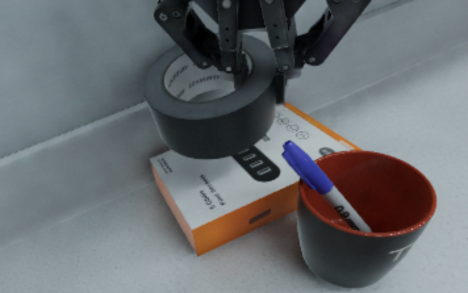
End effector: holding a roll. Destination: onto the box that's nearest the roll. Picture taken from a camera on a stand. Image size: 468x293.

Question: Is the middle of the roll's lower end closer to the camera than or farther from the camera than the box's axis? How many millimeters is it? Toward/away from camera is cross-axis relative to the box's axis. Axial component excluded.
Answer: Can't tell exactly from this view: probably between 4 mm closer and 6 mm farther. A closer look or another angle would help.

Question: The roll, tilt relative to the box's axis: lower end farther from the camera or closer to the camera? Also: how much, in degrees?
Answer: Farther, 11.2°

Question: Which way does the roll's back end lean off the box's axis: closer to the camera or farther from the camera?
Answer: Closer
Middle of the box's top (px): [247, 155]
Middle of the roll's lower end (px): [214, 114]
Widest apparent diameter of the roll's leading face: 118 px
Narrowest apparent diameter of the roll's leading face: 81 px
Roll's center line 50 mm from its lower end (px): [206, 71]
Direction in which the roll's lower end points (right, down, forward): [0.23, 0.54, 0.81]
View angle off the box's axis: 51.1°
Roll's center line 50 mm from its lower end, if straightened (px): [208, 65]
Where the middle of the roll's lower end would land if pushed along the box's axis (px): [220, 156]
